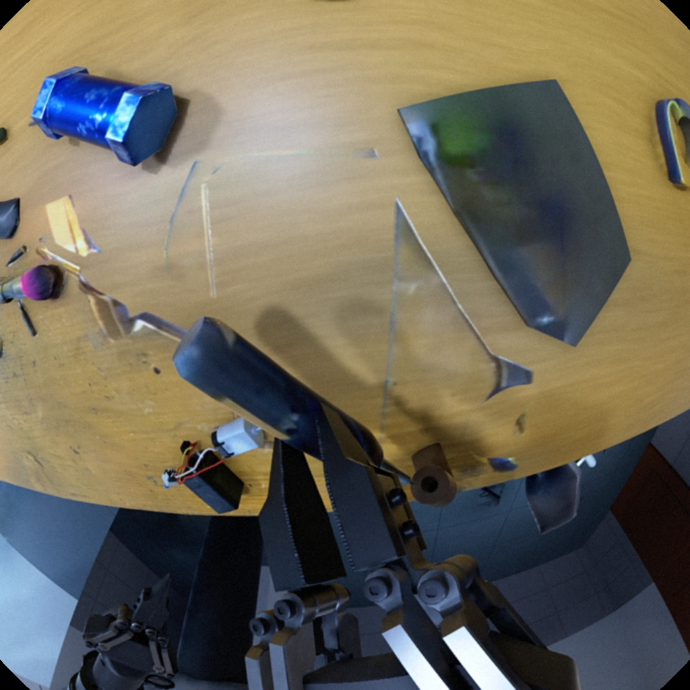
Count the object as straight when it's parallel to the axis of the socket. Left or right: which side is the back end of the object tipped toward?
Left

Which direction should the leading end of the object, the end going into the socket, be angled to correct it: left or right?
left

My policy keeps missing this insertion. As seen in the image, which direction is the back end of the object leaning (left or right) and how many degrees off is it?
Left, 9.0 degrees

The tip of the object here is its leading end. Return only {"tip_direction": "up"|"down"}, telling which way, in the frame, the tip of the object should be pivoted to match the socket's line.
{"tip_direction": "up"}

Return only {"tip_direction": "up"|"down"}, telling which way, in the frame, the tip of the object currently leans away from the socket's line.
{"tip_direction": "down"}

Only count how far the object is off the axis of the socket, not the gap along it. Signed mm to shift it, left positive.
-8.2 mm
